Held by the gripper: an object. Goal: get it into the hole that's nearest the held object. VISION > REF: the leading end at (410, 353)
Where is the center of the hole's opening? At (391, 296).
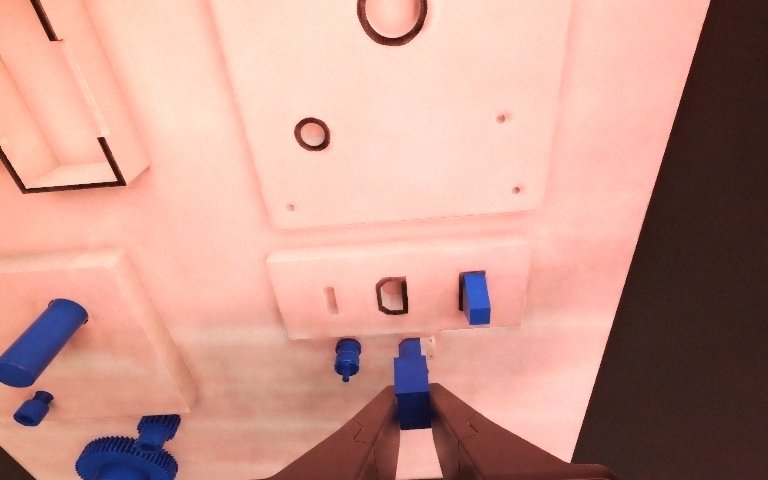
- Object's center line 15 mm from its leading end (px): (412, 383)
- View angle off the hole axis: 41.5°
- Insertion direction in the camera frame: [0.00, -0.56, 0.83]
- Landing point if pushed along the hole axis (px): (406, 301)
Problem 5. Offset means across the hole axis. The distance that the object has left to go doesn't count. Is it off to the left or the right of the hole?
right
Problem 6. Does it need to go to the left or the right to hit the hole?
left
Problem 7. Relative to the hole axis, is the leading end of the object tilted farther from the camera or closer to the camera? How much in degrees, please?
1.3° farther
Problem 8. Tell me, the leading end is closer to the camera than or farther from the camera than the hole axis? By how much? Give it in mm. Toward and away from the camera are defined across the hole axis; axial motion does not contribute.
3.4 mm farther
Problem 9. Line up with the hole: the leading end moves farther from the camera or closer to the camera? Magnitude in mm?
3.4 mm closer
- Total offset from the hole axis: 7.8 mm
